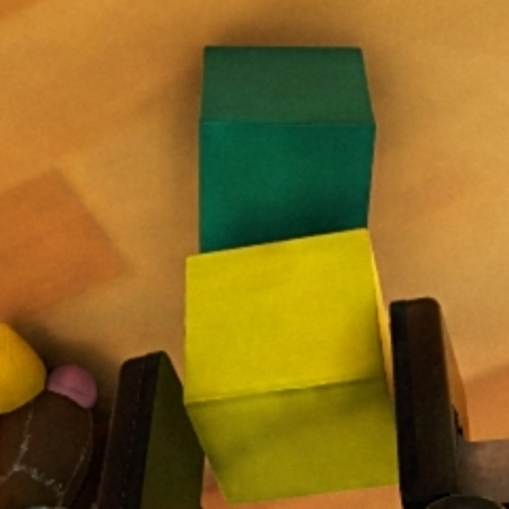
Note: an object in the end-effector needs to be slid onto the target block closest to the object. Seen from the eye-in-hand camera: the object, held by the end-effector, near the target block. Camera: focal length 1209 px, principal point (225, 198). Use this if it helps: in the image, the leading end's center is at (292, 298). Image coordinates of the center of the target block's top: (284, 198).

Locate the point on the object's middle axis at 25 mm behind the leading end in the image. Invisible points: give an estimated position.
(299, 424)
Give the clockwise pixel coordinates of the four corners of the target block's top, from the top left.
(197, 120), (378, 123), (365, 269), (198, 266)
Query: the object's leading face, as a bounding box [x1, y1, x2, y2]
[185, 225, 391, 362]
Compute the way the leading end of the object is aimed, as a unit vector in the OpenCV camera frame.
[-0.01, -0.71, 0.71]
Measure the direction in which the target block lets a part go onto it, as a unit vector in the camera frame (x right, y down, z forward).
[0.01, -0.55, 0.84]
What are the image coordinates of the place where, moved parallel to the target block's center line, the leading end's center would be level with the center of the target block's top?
(289, 252)
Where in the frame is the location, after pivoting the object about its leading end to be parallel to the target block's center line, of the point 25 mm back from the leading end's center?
(297, 401)
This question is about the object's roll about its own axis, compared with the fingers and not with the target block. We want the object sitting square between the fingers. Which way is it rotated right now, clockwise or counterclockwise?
Right now it's rotated clockwise, by 5.0°.
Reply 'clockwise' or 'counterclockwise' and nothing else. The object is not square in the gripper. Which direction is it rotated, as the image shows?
clockwise
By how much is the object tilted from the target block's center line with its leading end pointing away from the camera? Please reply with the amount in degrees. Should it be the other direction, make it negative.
-11.9
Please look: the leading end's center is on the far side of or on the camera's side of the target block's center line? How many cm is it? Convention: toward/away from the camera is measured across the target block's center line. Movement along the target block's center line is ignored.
far side, 1.14 cm
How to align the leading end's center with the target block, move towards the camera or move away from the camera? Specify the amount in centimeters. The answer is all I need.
towards, 1.14 cm
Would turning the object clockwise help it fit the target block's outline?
Yes.
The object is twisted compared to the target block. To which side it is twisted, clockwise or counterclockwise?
Counterclockwise
